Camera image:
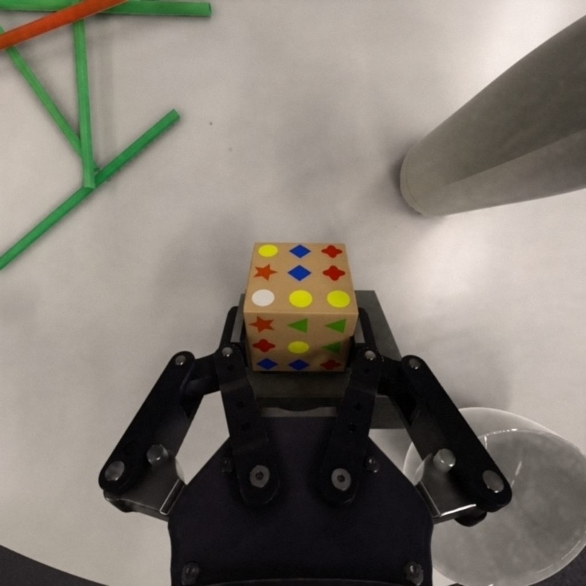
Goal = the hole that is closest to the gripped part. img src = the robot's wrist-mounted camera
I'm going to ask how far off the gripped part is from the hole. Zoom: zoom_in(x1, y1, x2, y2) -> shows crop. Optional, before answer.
zoom_in(200, 280, 400, 480)
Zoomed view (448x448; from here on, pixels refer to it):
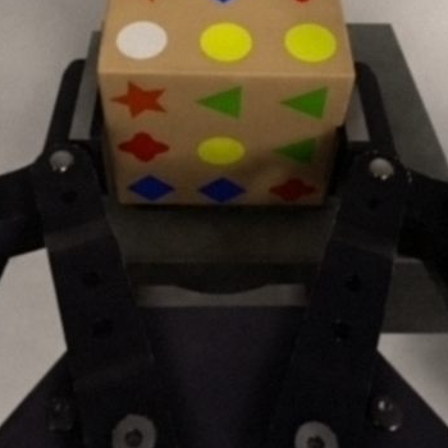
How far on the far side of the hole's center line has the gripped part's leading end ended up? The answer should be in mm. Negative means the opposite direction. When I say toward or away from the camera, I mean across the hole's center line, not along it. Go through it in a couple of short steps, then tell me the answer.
Leading end at (220, 123), hole at (229, 135)
Gap along the axis ≈ 7.7 mm
Pushed straight in, it lands at (219, 142)
Its miss has a component of 6.8 px nearer to the camera
Scale that way ≈ 2.39 px/mm
Offset = 6.8 / 2.39 = 2.8 mm
So: -2.8
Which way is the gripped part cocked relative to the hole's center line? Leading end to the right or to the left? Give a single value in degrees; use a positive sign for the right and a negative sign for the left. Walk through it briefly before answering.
Leading end at (220, 123)
30 mm back along its center line: (221, 54)
If it were straight, that would be at (223, 40)
The difference has a component of 1.6 px to the left
At about 3.82 px/mm, that's 1.6 / 3.82 = 0.4 mm
Its rear end leans asin(0.4 / 30) = 1° that way, so its leading end points to the right
So: 1
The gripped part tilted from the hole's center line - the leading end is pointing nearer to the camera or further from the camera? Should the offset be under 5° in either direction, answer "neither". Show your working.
Leading end at (220, 123)
30 mm back along its center line: (221, 54)
If it were straight, that would be at (223, 40)
The difference has a component of 12.8 px nearer to the camera
At about 2.31 px/mm, that's 12.8 / 2.31 = 5.5 mm
Its rear end leans asin(5.5 / 30) = 11° that way, so its leading end points further from the camera
So: further
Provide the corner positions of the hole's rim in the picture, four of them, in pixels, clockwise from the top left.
(143, 75), (308, 76), (337, 211), (129, 210)
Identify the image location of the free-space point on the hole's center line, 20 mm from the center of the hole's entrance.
(232, 85)
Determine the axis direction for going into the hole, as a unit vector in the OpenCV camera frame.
[-0.02, 0.81, 0.58]
